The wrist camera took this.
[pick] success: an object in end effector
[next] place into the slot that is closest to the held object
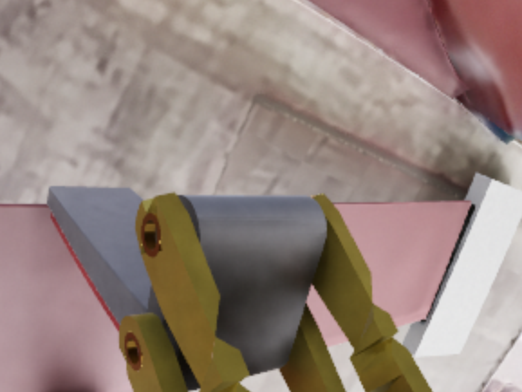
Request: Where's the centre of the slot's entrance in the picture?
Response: (447, 265)

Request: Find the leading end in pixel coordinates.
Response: (447, 261)

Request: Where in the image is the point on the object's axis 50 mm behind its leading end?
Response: (385, 272)

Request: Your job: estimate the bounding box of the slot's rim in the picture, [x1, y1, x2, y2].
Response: [419, 203, 476, 325]

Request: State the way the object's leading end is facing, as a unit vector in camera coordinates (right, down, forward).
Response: [0.61, 0.03, 0.79]

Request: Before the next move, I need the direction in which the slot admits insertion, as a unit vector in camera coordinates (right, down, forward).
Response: [0.63, 0.22, 0.74]

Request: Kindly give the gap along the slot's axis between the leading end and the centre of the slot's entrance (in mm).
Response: 8.2 mm

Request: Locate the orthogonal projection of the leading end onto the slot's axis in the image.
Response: (438, 264)

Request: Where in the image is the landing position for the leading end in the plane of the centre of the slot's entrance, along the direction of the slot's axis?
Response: (456, 263)

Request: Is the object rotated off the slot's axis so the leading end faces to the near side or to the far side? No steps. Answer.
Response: far side

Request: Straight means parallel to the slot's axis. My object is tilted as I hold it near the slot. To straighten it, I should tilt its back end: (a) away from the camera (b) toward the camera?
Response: a

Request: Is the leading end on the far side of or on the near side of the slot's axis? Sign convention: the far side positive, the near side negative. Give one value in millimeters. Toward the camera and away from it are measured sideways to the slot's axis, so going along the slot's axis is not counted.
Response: -5.5

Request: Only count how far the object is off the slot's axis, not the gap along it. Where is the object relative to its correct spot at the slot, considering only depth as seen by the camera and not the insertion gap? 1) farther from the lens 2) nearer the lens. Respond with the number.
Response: 2

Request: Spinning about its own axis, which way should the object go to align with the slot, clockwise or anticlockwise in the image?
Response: It should go anticlockwise.

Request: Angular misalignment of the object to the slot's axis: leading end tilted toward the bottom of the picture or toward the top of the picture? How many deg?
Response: up, 10.7°

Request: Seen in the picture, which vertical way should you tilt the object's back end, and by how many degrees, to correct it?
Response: Up, 10.7°
